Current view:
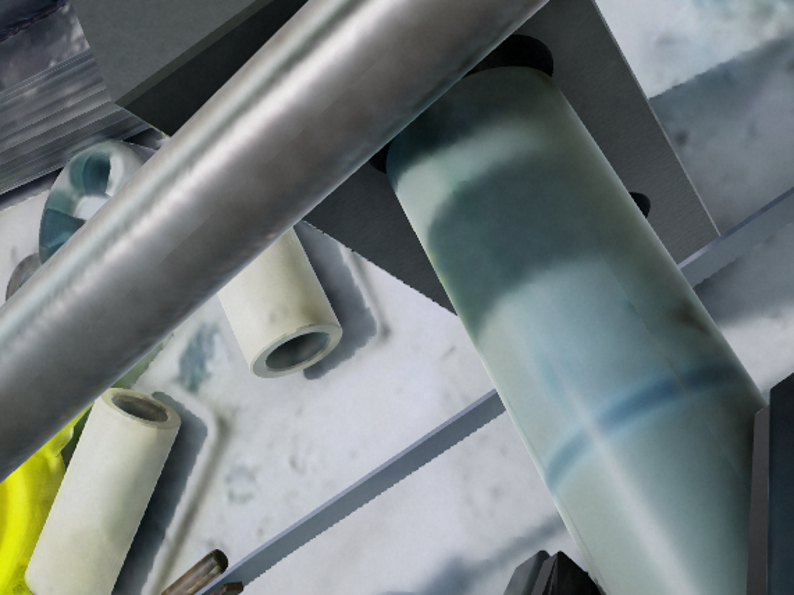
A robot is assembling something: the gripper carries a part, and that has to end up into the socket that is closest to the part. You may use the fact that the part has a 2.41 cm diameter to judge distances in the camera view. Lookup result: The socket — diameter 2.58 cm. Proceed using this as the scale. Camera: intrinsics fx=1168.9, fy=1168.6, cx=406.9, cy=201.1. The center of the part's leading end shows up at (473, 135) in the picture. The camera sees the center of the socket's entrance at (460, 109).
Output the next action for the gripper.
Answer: Swing the part's rear end 6° to the far side, pivoting on its leading end. Move the part 4.9 mm to the near side. Then guide it straight in.
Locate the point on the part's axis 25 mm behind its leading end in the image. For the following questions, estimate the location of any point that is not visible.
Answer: (565, 291)
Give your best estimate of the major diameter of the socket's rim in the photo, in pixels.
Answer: 212
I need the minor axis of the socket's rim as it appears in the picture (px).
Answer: 105
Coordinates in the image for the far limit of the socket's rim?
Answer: (484, 150)
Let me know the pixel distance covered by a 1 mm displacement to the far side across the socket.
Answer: 4.0
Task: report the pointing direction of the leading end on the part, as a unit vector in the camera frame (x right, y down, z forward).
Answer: [-0.38, -0.74, 0.55]
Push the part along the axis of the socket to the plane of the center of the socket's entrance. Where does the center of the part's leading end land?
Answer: (468, 126)
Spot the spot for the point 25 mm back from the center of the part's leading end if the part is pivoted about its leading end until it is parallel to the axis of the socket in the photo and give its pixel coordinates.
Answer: (571, 298)
